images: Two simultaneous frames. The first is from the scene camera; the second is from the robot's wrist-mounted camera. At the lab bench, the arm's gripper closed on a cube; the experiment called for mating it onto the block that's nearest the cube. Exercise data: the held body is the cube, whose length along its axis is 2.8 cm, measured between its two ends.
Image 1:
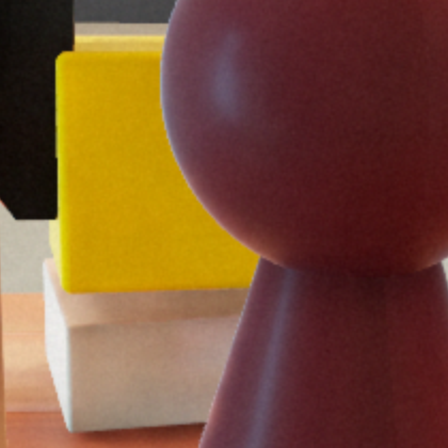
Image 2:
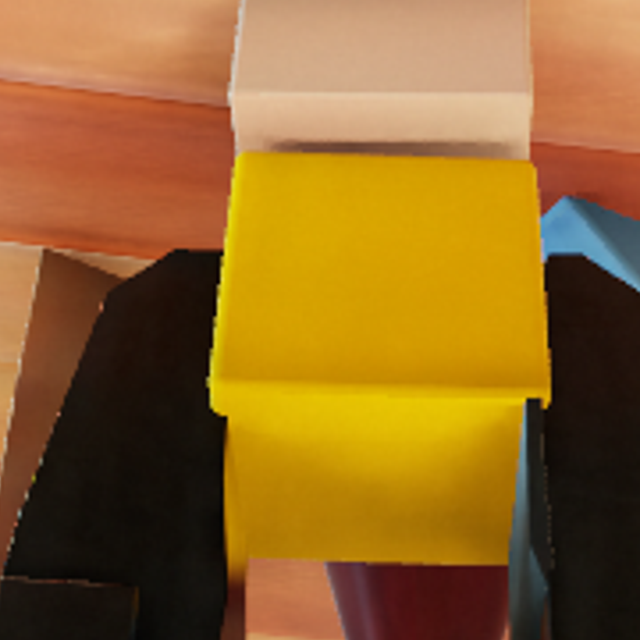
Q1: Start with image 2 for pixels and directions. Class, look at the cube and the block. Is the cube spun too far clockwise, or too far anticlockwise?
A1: clockwise
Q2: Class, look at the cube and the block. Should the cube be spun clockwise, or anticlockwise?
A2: anticlockwise
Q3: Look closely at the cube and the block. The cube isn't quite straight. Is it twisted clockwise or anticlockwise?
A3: clockwise
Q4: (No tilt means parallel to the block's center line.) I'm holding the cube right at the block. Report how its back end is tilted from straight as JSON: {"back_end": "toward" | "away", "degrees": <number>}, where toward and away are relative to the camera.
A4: {"back_end": "toward", "degrees": 6}
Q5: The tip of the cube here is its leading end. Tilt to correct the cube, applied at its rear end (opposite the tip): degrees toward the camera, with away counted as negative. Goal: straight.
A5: -6°
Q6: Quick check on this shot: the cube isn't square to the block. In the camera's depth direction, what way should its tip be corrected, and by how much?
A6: Toward the camera, 6°
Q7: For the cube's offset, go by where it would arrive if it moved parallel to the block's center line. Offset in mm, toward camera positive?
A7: -4.9 mm
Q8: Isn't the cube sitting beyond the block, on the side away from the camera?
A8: Yes
